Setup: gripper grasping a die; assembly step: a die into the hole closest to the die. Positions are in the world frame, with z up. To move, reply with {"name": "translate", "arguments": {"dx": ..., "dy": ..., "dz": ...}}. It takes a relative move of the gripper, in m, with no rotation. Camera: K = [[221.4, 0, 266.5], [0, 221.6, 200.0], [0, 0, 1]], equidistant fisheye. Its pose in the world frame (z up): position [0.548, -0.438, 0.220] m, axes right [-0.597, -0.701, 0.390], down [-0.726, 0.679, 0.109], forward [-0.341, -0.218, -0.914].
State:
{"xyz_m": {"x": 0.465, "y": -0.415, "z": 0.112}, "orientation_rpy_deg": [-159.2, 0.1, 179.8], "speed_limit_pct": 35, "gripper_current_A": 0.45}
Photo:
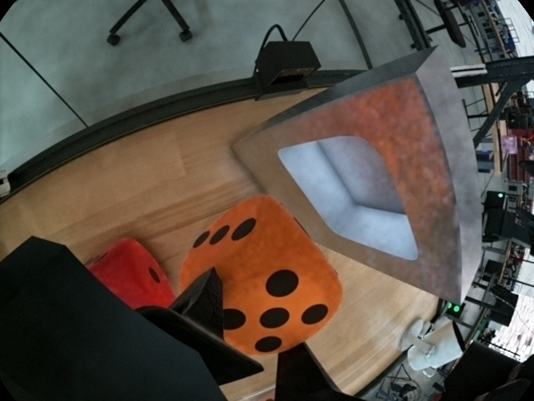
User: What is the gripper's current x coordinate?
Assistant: 0.465
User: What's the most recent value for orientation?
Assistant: [-159.2, 0.1, 179.8]
